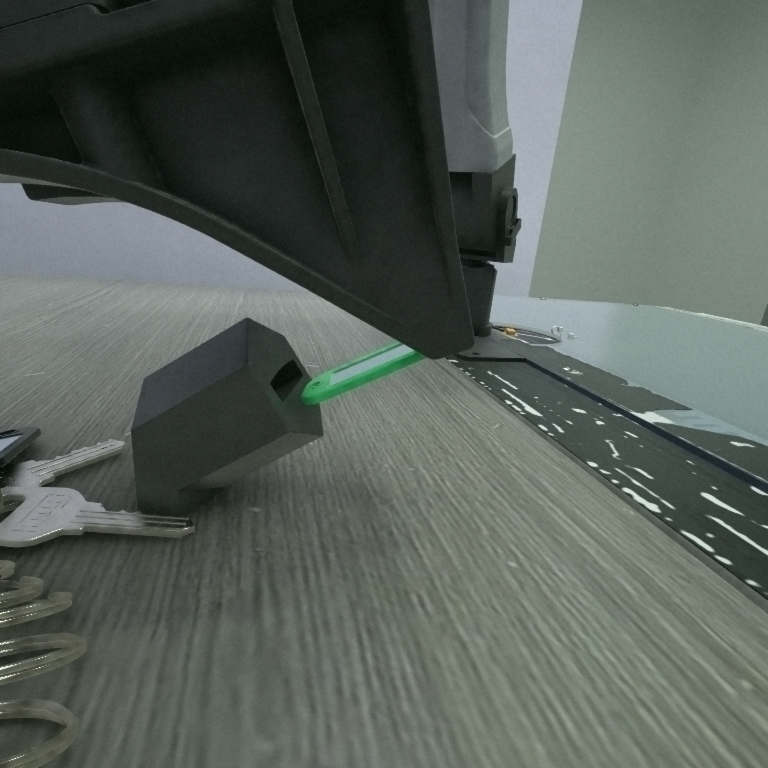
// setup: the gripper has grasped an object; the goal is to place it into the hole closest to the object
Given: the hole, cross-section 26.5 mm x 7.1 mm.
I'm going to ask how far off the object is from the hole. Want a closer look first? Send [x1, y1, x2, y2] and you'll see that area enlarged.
[260, 280, 470, 490]
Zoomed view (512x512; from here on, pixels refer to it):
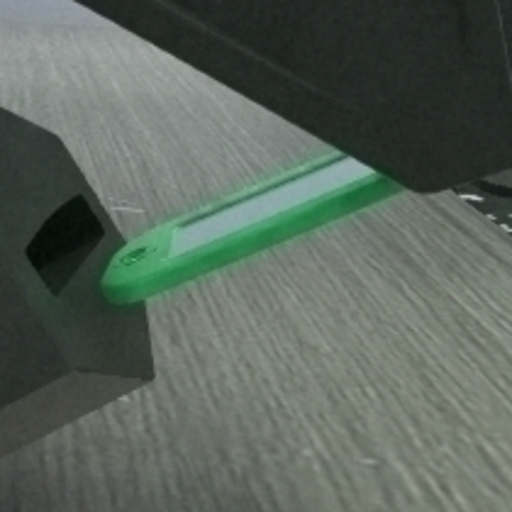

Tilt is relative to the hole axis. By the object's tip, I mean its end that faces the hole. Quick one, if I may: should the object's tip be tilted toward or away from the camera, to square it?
Away

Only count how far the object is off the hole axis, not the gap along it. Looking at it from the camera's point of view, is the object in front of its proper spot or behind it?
front

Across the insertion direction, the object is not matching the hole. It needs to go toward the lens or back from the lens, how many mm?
Back from the lens, 3 mm.

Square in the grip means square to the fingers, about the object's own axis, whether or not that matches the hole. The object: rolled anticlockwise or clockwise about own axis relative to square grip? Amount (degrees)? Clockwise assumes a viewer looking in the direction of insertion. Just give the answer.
2.1° clockwise

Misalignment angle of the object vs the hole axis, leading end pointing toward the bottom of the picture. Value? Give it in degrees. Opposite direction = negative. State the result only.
-5.5

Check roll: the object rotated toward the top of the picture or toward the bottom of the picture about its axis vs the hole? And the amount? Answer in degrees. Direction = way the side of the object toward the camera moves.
1.6° down

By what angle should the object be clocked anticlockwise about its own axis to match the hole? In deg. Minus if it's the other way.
-1.6

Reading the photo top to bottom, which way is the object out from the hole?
Toward the bottom

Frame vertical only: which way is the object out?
Toward the bottom

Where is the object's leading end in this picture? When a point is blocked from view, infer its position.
(108, 277)

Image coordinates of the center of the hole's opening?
(67, 238)

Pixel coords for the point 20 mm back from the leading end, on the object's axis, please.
(260, 213)

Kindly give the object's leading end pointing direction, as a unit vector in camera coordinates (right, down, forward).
[-0.92, 0.38, 0.10]

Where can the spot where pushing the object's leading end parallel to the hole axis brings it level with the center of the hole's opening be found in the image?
(85, 289)
